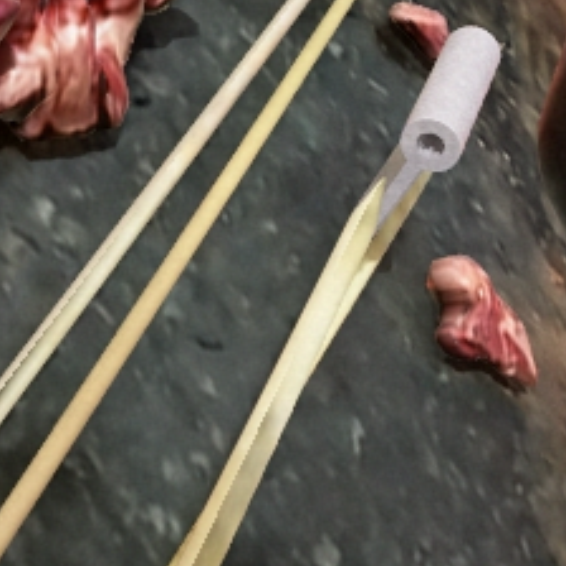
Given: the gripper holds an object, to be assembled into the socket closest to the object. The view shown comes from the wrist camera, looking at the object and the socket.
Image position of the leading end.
[384, 178]
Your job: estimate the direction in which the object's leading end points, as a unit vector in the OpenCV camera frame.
[0.30, -0.47, 0.83]
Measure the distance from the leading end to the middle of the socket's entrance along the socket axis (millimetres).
18.0
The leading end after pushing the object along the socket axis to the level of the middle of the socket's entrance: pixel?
[408, 126]
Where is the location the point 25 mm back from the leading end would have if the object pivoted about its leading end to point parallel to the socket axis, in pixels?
[344, 259]
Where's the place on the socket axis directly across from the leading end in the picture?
[406, 198]
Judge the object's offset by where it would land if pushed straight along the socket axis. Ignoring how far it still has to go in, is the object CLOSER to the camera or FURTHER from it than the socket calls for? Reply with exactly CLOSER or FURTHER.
CLOSER
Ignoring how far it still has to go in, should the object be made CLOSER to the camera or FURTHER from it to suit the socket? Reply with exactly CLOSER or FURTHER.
FURTHER
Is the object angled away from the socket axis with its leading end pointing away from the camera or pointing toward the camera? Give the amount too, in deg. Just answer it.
4.3° away
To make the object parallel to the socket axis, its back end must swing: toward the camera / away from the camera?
Away
